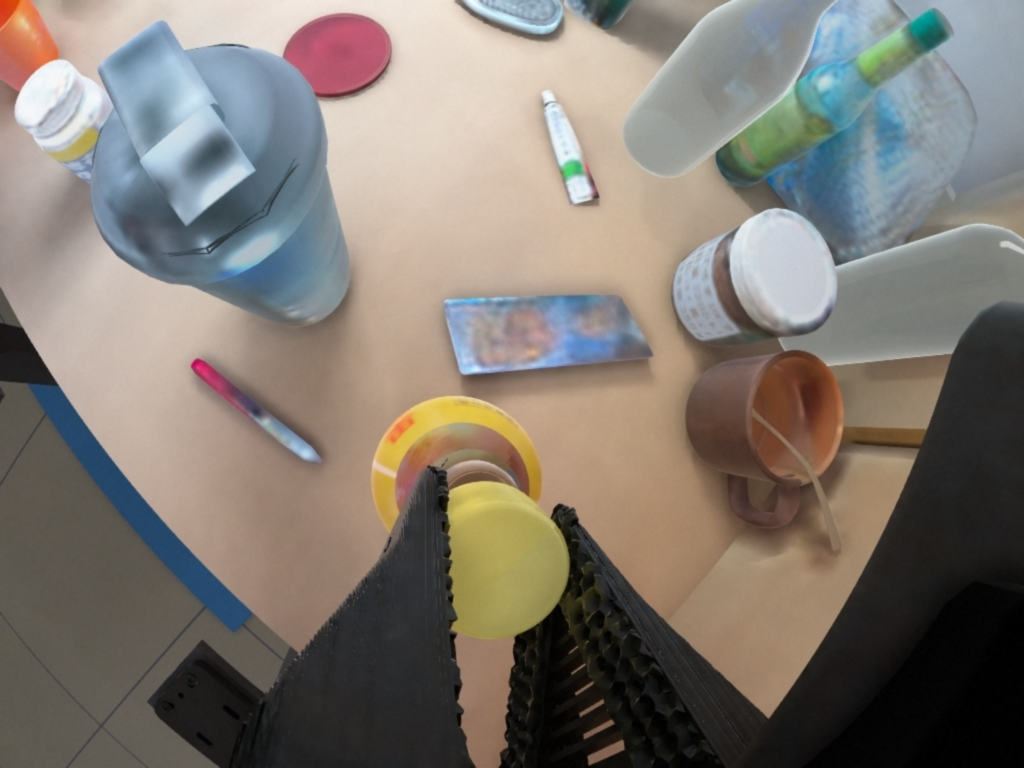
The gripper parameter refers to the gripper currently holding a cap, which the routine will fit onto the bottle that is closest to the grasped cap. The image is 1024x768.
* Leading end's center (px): x=482, y=547
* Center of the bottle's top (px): x=478, y=510
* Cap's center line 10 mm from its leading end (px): x=491, y=563
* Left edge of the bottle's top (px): x=434, y=511
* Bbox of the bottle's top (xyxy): [435, 467, 520, 551]
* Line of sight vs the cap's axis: 22°
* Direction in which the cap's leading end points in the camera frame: [-0.24, -0.02, 0.97]
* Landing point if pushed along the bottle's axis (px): x=463, y=516
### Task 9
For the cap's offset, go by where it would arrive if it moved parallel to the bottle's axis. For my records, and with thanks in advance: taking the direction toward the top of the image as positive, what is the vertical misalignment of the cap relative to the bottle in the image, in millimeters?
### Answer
-1.8 mm
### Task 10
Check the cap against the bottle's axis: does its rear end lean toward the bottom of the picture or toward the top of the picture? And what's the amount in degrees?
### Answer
Down, 4°
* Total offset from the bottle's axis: 4.6 mm
